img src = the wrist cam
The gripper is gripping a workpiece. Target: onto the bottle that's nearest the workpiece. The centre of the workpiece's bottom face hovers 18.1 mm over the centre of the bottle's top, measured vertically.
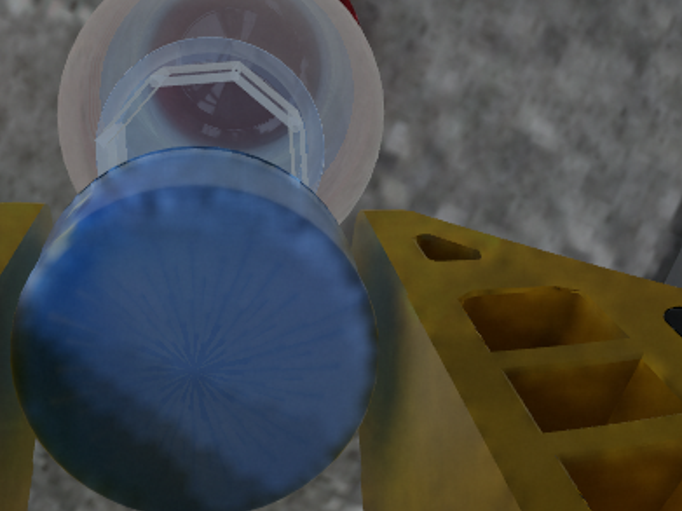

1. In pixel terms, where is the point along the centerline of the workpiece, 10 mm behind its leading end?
(195, 333)

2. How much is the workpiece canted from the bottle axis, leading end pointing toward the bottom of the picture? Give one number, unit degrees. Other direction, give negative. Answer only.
-0.6

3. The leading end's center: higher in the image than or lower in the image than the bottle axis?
Lower

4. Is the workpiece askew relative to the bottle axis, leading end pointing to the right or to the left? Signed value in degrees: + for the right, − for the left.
-2.9

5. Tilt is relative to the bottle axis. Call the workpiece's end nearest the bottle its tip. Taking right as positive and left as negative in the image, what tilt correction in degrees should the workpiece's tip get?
2.9°

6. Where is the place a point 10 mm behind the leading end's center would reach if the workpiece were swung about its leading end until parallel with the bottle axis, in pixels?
(189, 332)

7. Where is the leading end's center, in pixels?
(196, 299)

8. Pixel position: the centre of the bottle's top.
(201, 176)

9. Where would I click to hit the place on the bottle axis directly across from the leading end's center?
(191, 209)

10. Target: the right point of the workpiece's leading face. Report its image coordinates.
(355, 296)
